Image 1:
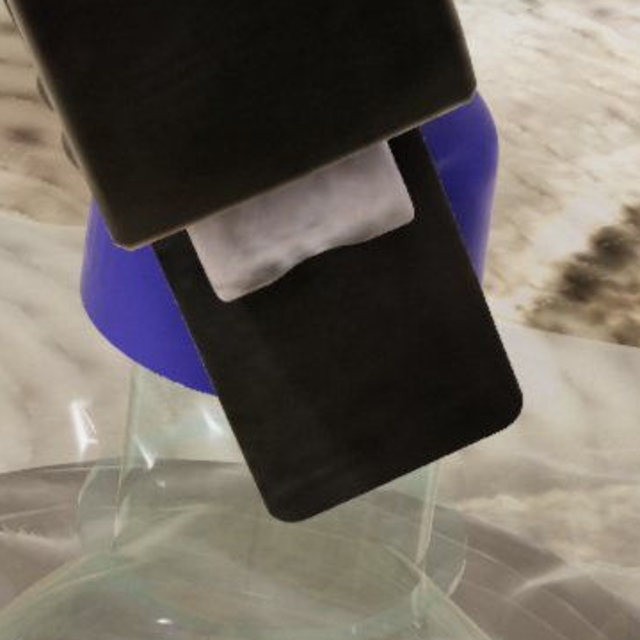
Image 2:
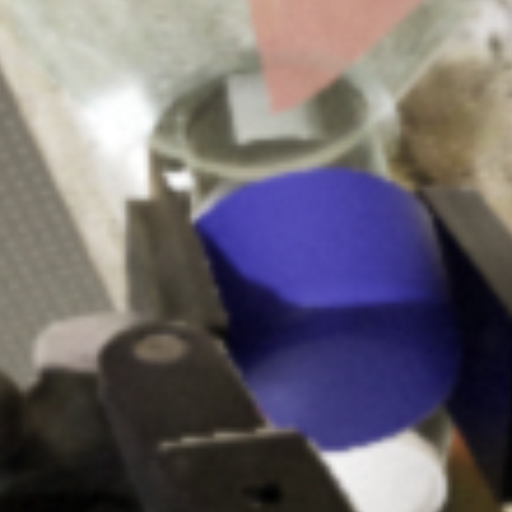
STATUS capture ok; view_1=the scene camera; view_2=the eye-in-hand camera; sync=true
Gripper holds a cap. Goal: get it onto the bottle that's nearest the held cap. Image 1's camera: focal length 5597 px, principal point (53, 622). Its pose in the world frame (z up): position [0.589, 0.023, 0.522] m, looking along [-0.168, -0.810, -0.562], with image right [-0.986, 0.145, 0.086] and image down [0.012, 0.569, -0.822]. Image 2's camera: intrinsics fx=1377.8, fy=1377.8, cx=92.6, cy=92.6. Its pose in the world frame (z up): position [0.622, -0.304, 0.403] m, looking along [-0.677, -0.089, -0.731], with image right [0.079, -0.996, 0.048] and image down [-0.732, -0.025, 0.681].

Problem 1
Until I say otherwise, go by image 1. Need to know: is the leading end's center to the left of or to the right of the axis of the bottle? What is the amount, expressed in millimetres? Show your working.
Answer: Leading end at (276, 308), bottle at (291, 378)
Gap along the axis ≈ 6.8 mm
Pushed straight on, it lands at (267, 381)
Its miss has a component of 23.5 px left
Scale that way ≈ 12.61 px/mm
Offset = 23.5 / 12.61 = 1.9 mm
=> 1.9 mm left
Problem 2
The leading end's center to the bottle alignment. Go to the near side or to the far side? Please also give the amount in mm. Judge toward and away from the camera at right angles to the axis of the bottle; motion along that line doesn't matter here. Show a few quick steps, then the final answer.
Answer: Image 1: leading end at (276, 308), bottle at (291, 378)
Image 2: leading end at (304, 254), bottle at (296, 223)
Let g be the gap along the axis, d the offset away from image 1's camera, and s the offset to the right in image 1
s ≈ -1.9 mm
In image 1 it looks 5.3 mm out along the axis: 0.85 g + 0.52 d = 5.3
In image 2 it looks 0.2 mm across the axis (right is positive): 0.85 d - 0.53 s = 0.2
Solving: g = 6.8 mm, d = -0.9 mm
=> 0.9 mm to the far side
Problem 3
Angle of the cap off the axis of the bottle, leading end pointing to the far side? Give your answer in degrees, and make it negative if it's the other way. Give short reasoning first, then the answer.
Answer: If it were straight, the cap would be seen about 59° from end-on
It's seen about 60° from end-on
Its back end leans 60 - 59 = 1° to the far side, so its leading end points to the near side
=> -1
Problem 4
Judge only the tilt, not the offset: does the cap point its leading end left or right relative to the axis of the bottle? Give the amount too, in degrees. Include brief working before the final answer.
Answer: Leading end at (276, 308)
10 mm back along its center line: (292, 197)
If it were straight, that would be at (290, 198)
The difference has a component of 1.7 px right
At about 12.89 px/mm, that's 1.7 / 12.89 = 0.1 mm
Its back end leans asin(0.1 / 10) = 1° that way, so its leading end points left
=> 1° left
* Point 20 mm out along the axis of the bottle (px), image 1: (320, 159)
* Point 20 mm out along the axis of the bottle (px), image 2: (323, 354)
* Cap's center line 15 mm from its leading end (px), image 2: (326, 357)
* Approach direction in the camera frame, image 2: [-0.05, -0.68, 0.73]
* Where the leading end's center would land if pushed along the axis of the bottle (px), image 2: (296, 212)
